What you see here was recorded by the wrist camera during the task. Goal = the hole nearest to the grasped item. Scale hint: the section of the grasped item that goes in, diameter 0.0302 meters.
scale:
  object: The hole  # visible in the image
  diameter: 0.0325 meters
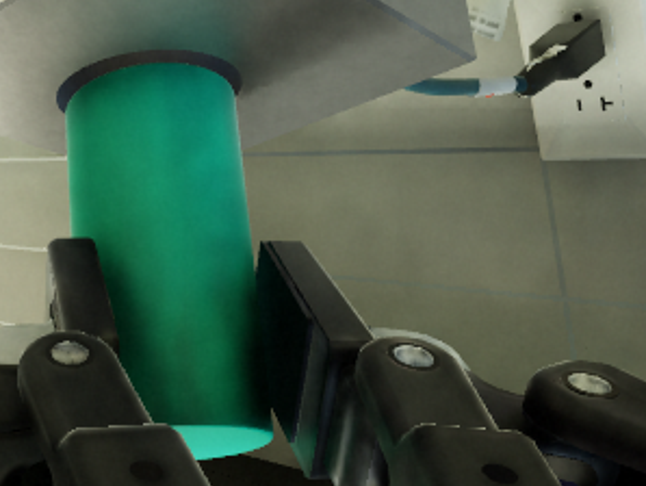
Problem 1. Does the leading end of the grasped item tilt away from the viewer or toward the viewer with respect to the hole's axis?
away
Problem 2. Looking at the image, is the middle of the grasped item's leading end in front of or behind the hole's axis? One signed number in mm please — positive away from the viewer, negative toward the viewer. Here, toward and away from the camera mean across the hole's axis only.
2.3
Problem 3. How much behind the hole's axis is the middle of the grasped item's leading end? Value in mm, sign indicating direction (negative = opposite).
2.3
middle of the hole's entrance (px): [147, 93]
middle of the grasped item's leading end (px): [148, 105]
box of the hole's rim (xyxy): [56, 49, 242, 130]
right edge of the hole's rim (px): [242, 84]
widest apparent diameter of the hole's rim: 186 px
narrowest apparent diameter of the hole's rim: 79 px
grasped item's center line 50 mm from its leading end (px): [173, 376]
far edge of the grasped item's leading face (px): [151, 143]
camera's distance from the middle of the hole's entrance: 18.5 cm
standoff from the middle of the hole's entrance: 1.3 mm
